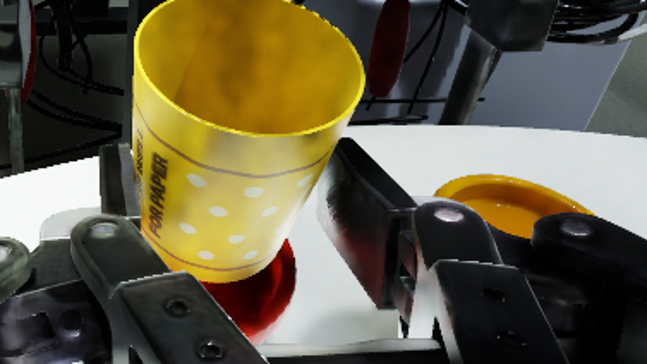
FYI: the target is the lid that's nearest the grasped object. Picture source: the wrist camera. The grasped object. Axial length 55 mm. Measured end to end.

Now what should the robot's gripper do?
Swing the grasped object's rear end 3° left and 6° away from the camera, pivoting on its lower end. Shift the grasped object 2.1 mm left and 6.6 mm toward the camera. Then slide it straight in.
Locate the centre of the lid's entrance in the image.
(193, 251)
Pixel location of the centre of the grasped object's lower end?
(206, 221)
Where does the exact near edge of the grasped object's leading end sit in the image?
(197, 284)
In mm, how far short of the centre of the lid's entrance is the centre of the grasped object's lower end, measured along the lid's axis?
4.5 mm
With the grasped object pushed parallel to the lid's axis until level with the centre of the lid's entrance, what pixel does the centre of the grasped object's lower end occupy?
(204, 233)
